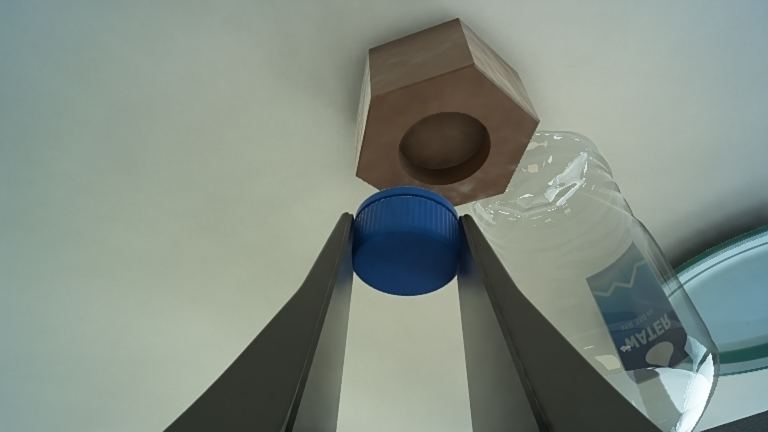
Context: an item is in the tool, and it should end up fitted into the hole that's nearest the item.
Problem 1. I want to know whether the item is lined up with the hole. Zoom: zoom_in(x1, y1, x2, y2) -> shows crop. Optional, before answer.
zoom_in(280, 40, 570, 330)
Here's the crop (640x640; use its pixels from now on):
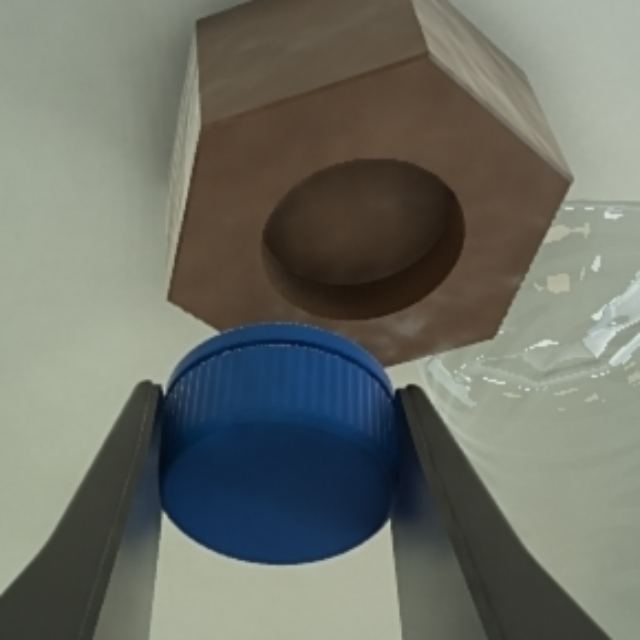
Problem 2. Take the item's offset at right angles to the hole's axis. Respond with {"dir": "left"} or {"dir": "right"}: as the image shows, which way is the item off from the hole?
{"dir": "left"}
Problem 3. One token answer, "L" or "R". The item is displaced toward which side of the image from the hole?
L
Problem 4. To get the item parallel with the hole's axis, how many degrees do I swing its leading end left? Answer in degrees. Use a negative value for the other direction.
6
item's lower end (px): (279, 407)
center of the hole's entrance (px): (362, 245)
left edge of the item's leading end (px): (167, 417)
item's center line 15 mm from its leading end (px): (276, 497)
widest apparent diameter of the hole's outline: 207 px
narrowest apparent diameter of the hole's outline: 159 px
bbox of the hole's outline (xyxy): [261, 158, 465, 320]
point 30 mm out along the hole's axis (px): (392, 385)
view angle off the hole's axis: 39 deg
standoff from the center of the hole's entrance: 33.4 mm
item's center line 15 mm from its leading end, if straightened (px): (288, 498)
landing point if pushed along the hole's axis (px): (262, 248)
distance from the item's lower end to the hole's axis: 15.4 mm
